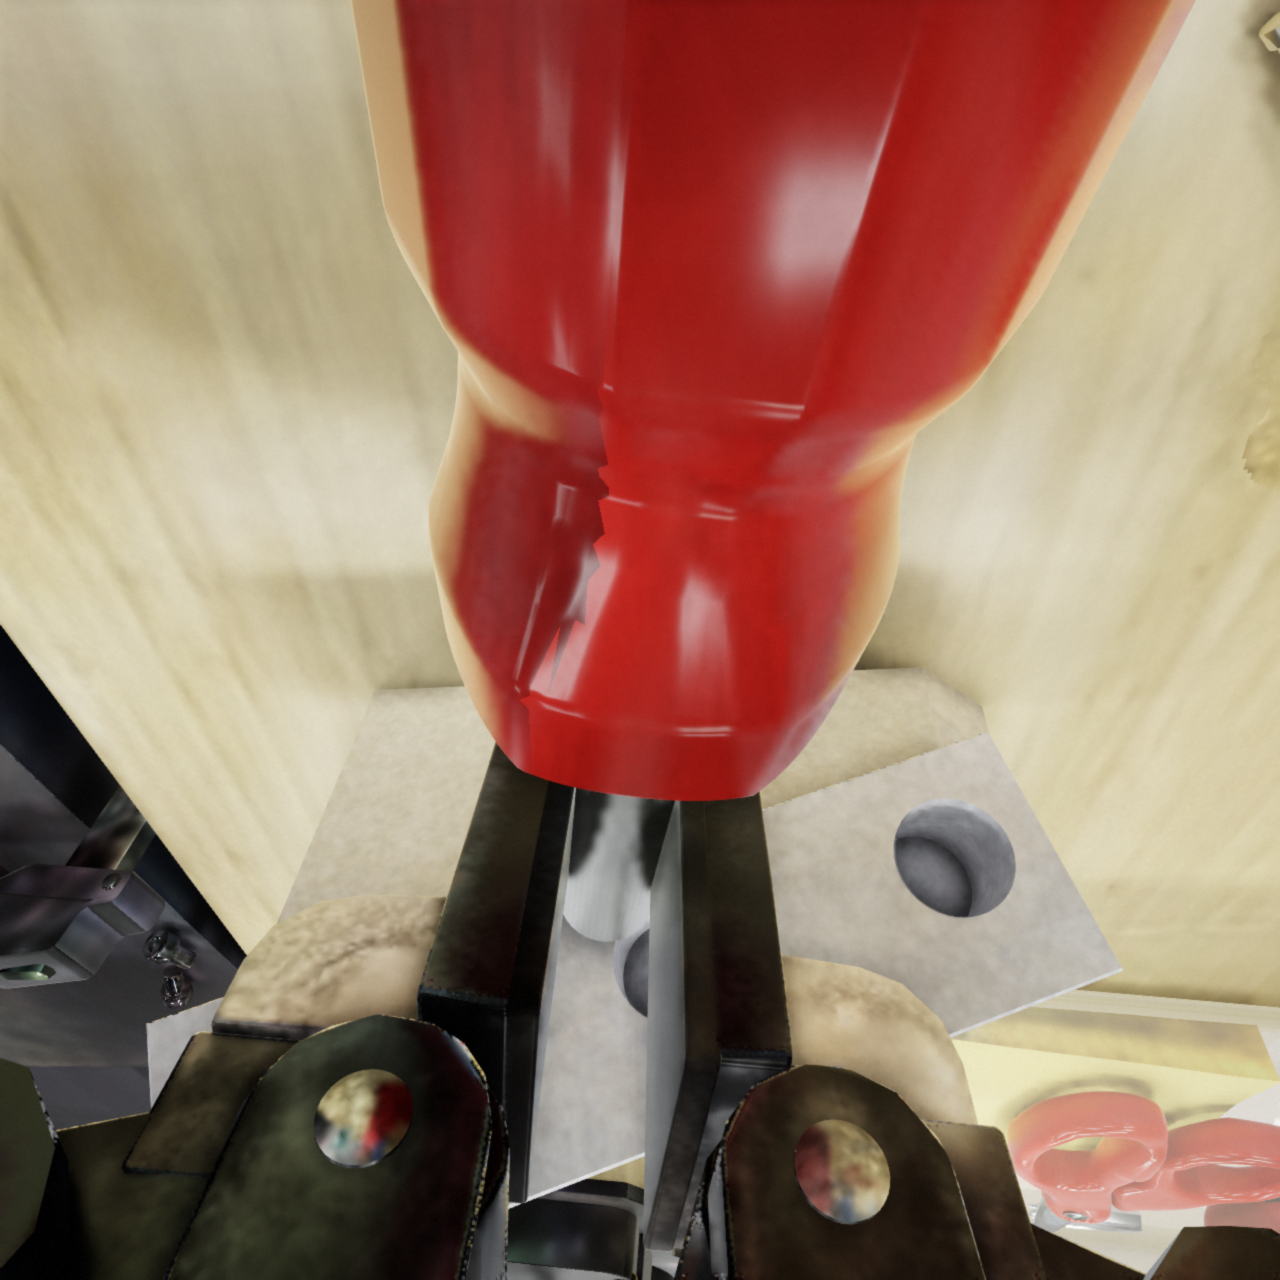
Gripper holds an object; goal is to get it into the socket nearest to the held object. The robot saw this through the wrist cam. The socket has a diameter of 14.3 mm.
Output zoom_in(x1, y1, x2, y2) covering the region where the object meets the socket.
zoom_in(360, 720, 770, 1130)
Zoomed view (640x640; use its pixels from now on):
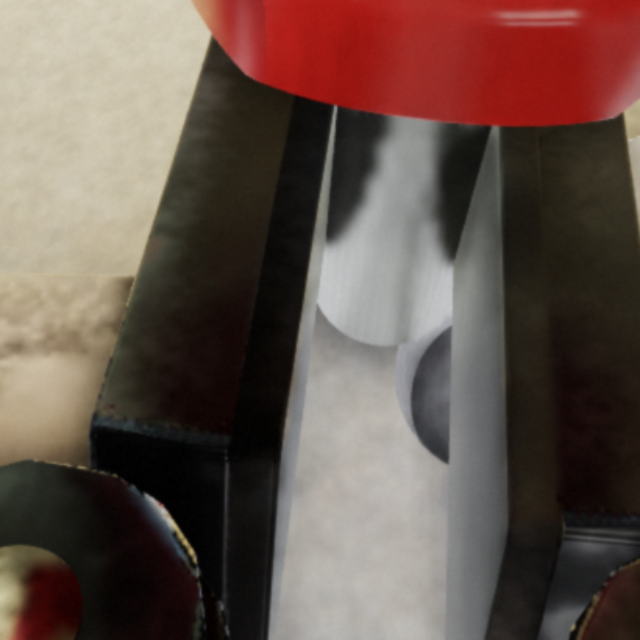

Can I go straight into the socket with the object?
Not yet. Tilt the object's rear end 8° to the left and 9° toward the bottom of the picture, pivoting on its leading end. Shift the object 0.0078 m to the right and 0.0066 m toward the bottom of the picture. Then slide it straight in.
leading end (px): (384, 274)
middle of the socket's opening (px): (490, 370)
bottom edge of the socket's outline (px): (492, 476)
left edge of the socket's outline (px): (394, 371)
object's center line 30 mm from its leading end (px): (415, 83)
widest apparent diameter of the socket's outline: 204 px
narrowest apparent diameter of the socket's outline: 192 px
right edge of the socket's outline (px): (587, 370)
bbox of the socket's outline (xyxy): [394, 272, 587, 476]
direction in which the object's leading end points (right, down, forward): [-0.09, 0.60, 0.80]
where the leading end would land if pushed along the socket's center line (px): (387, 281)
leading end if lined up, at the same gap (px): (490, 365)
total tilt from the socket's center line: 12°
